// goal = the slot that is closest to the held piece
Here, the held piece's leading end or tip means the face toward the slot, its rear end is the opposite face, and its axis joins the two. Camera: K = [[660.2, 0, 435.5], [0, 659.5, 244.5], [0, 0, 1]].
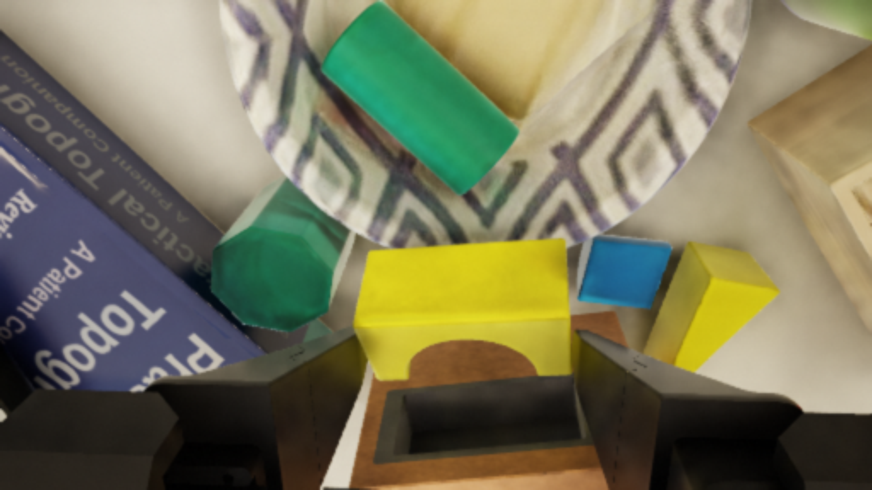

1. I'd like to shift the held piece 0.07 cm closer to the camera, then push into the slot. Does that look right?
No. Tilt the held piece's rear end 2° right and 21° farther from the camera, pivoting on its leading end. Roll it 5° counterclockwise, as seen from its rear end. Then make that move, and guide it straight in.
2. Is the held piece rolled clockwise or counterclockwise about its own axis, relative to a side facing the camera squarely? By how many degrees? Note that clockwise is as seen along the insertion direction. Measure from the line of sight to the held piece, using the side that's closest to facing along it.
Clockwise, 13°
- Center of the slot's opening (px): (487, 414)
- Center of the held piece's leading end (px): (474, 339)
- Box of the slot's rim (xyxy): [393, 377, 587, 455]
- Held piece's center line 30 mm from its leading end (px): (460, 280)
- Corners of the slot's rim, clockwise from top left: (402, 394), (573, 377), (587, 438), (393, 455)
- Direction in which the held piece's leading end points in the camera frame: [0.18, 0.67, 0.72]
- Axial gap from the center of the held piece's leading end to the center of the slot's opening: 3.04 cm
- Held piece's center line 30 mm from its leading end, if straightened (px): (461, 256)
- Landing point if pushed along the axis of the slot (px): (486, 413)
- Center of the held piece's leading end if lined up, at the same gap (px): (475, 340)
